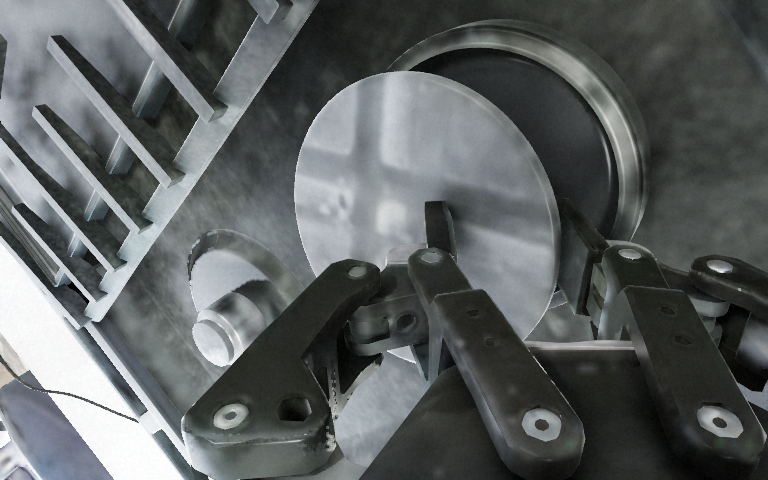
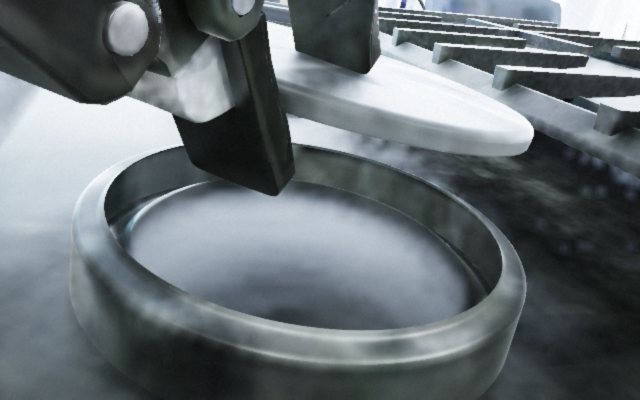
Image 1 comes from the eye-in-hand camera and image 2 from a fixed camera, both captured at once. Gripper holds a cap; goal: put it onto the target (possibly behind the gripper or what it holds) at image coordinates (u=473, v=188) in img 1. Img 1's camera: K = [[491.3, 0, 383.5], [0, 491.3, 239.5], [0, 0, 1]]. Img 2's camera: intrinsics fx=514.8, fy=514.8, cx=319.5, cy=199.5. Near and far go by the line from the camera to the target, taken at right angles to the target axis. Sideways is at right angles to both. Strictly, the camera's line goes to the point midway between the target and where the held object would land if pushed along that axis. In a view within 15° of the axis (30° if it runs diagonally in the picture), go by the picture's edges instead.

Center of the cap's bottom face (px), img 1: (411, 228)
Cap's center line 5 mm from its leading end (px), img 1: (403, 232)
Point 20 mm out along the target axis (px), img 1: (453, 206)
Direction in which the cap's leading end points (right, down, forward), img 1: [0.59, -0.32, 0.74]
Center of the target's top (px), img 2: (308, 207)
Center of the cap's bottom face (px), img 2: (328, 79)
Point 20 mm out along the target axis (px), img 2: (319, 141)
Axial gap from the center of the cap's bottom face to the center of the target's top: 34.7 mm
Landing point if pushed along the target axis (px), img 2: (308, 192)
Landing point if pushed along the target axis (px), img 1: (450, 196)

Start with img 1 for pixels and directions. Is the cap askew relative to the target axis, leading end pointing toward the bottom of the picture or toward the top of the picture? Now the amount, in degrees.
6 degrees down

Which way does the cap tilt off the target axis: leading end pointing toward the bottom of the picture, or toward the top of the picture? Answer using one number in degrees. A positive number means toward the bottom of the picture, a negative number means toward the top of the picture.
6

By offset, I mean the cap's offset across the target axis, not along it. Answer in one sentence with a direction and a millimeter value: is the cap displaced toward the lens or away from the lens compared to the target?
It is displaced 10.7 mm away from the lens.

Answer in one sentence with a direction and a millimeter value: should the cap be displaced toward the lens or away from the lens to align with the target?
It should be displaced 10.7 mm toward the lens.

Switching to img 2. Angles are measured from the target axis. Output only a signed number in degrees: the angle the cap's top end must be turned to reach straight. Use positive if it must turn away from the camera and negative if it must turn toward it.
-2
